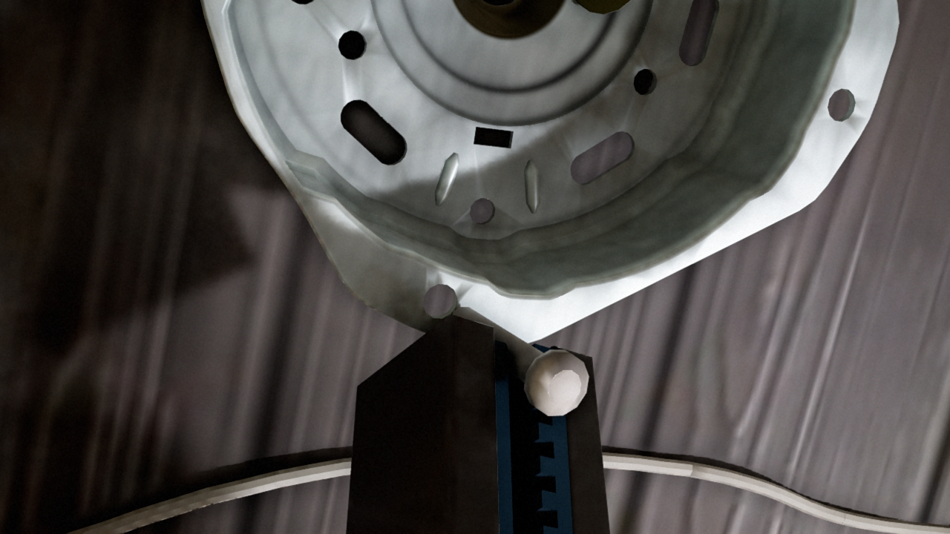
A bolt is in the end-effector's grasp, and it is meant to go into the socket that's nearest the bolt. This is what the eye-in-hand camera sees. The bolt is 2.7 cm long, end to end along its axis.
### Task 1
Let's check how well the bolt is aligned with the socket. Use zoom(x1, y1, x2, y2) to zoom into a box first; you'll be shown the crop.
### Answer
zoom(350, 250, 560, 460)
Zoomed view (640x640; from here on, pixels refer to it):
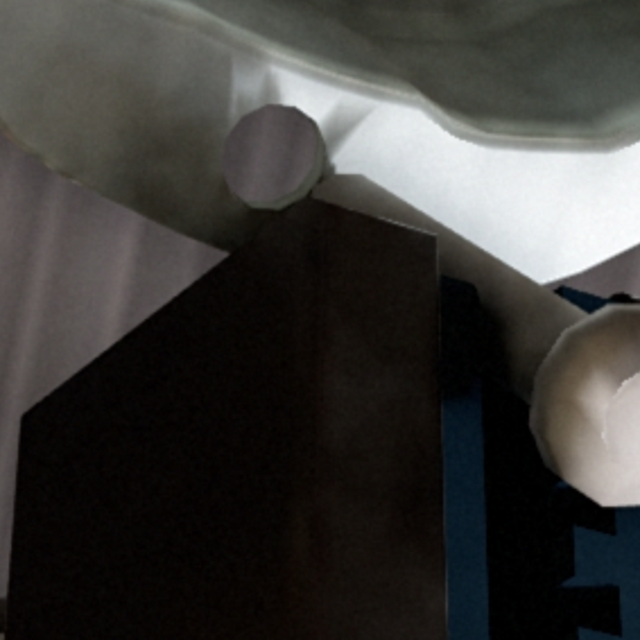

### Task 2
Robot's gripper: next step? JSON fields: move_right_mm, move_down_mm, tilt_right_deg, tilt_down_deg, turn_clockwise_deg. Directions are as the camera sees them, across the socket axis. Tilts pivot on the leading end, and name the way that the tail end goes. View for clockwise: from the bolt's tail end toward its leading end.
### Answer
{"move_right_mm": -2.4, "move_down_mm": -2.4, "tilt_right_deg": -5, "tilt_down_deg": 0, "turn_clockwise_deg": 0}
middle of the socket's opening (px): (272, 157)
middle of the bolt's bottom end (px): (337, 215)
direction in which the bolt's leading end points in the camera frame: [-0.42, -0.23, 0.88]
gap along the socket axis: 2 mm
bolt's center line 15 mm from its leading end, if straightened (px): (463, 322)
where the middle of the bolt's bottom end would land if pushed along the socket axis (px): (325, 204)
